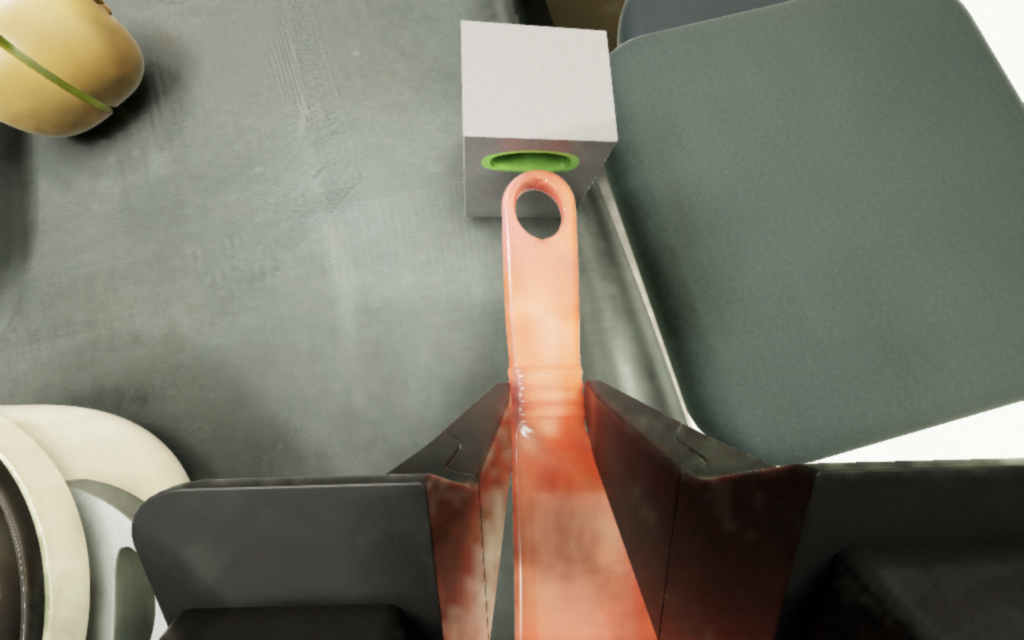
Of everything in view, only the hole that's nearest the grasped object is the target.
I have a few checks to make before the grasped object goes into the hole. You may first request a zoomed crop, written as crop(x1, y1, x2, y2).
crop(380, 80, 720, 420)
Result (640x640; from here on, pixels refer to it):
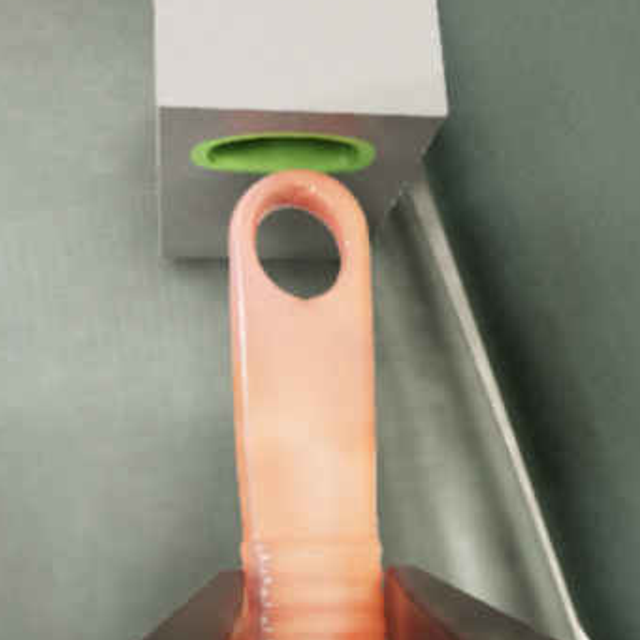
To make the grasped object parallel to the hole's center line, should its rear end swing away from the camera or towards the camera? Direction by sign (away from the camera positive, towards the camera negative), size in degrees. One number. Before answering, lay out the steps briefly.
If it were straight, the grasped object would be seen about 59° from end-on
It's seen about 56° from end-on
Its rear end leans 59 - 56 = 3° towards the camera, so its leading end points away from the camera
=> 3
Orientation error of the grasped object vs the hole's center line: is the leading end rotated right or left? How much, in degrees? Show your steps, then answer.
Leading end at x=295, y=176
50 mm back along its center line: x=316, y=453
If it were straight, that would be at x=312, y=456
The difference has a component of 3.4 px right
At about 6.21 px/mm, that's 3.4 / 6.21 = 0.5 mm
Its rear end leans asin(0.5 / 50) = 1° that way, so its leading end points left
=> left, 1°
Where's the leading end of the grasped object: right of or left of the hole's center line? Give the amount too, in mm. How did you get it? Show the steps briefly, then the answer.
Leading end at x=295, y=176, hole at x=284, y=154
Gap along the axis ≈ 2.1 mm
Pushed straight in, it lands at x=295, y=166
Its miss has a component of 10.6 px right
Scale that way ≈ 5.77 px/mm
Offset = 10.6 / 5.77 = 1.8 mm
=> right, 1.8 mm
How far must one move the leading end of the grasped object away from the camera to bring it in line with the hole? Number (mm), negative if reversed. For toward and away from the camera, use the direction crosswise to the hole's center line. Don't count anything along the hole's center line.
-3.8
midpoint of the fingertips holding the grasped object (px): x=306, y=601
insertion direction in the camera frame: [-0.04, -0.98, 0.19]
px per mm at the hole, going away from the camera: 3.4
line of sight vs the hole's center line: 57°
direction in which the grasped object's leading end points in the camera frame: [-0.05, -0.97, 0.22]
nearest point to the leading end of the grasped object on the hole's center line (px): x=284, y=165
